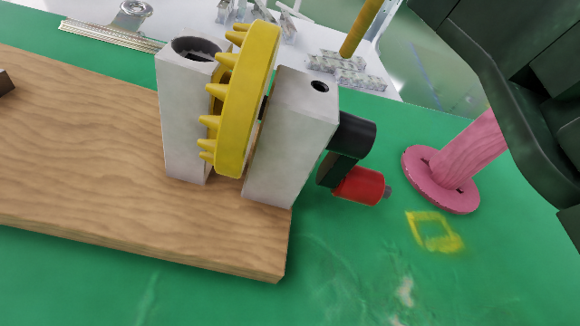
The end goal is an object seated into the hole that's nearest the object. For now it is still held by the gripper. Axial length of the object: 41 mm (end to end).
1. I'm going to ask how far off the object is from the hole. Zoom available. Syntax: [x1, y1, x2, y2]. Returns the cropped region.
[280, 0, 430, 150]
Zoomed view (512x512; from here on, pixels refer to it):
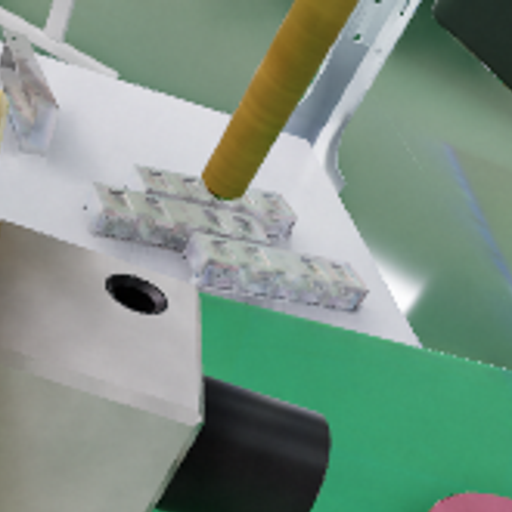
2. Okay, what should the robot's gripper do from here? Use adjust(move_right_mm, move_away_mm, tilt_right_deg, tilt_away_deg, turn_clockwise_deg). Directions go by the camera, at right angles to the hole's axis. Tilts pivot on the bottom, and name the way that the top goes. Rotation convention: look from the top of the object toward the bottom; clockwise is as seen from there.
adjust(-3.5, 0.3, -4, 7, 0)
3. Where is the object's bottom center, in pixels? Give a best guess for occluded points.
(219, 190)
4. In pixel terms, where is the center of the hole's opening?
(136, 293)
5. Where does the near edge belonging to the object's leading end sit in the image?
(214, 201)
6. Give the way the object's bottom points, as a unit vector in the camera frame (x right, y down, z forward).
[-0.31, 0.52, 0.79]
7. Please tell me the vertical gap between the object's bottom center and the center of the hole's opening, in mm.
14.8 mm
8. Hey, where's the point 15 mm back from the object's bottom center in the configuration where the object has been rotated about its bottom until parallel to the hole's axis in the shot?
(291, 40)
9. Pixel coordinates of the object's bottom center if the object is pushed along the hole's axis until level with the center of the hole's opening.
(163, 307)
